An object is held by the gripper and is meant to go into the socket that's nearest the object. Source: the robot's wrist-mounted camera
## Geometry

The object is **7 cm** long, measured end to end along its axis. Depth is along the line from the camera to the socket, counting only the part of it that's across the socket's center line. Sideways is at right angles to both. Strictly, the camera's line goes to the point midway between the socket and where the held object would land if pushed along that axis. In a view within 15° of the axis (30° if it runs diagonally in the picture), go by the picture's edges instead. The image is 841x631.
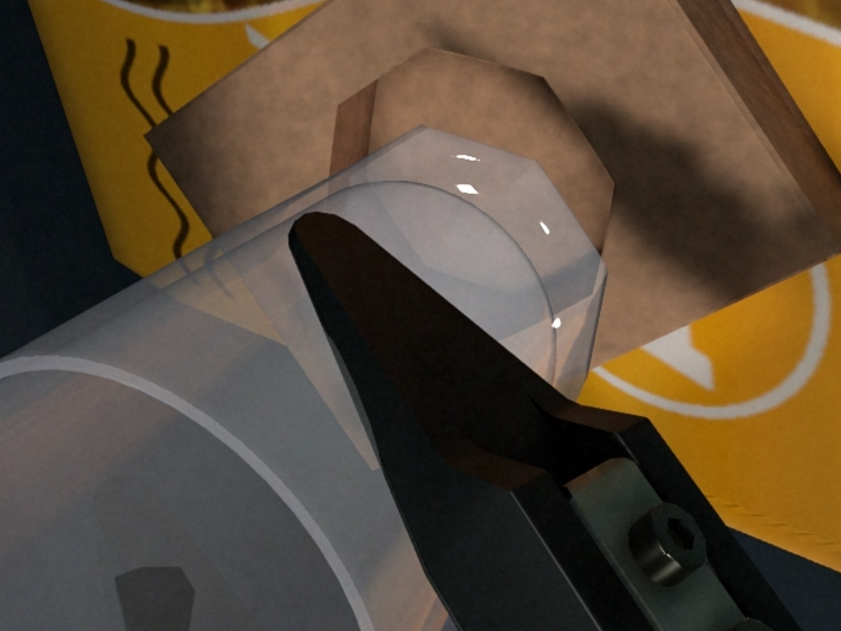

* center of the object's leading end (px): [468, 265]
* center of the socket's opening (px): [462, 197]
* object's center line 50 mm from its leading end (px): [262, 481]
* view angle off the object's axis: 37 degrees
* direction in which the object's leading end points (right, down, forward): [0.42, -0.30, 0.85]
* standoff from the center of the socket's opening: 12 mm
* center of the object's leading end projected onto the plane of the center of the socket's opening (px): [495, 231]
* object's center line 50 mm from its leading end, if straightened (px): [292, 475]
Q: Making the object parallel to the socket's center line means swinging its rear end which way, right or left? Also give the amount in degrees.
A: right, 2 degrees
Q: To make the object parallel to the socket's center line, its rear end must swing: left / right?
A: right
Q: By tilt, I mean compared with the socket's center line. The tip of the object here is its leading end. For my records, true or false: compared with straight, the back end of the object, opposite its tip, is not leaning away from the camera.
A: False
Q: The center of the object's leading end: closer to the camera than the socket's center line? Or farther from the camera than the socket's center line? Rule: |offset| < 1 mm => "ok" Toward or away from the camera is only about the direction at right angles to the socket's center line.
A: ok
